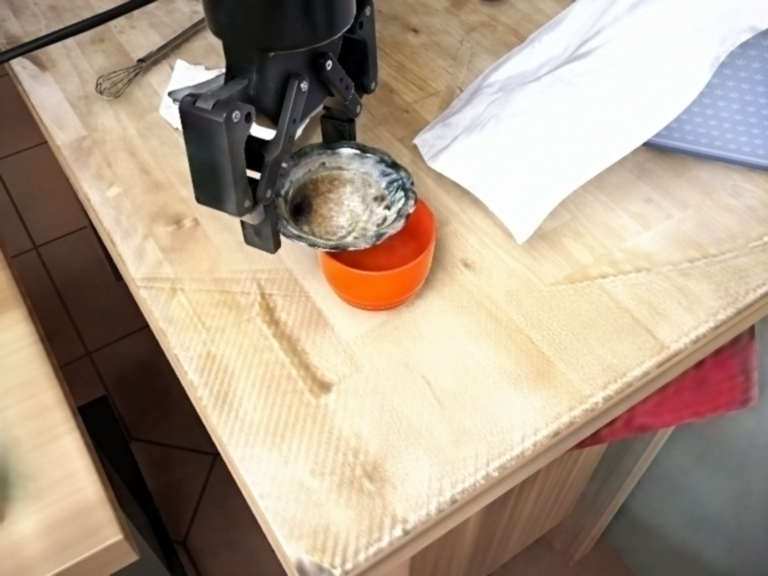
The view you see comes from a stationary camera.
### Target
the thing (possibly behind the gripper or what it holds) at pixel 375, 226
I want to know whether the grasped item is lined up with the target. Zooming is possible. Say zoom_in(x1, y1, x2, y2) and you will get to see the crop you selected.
zoom_in(150, 30, 430, 310)
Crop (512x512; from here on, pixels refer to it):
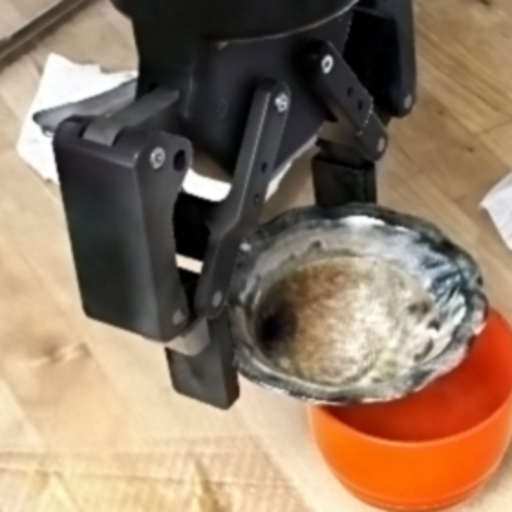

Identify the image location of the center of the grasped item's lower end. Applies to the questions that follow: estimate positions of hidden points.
[348, 357]

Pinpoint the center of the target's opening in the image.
[412, 359]

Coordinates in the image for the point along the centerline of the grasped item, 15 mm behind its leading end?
[348, 325]

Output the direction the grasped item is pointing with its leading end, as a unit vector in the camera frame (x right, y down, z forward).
[-0.03, 0.63, 0.78]

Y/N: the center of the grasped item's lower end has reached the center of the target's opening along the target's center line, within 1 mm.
Yes

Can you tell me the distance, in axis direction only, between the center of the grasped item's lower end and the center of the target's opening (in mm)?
1

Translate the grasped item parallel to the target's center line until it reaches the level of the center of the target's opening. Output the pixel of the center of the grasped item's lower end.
[348, 358]

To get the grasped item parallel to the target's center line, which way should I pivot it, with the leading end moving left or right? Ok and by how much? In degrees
1 degree right
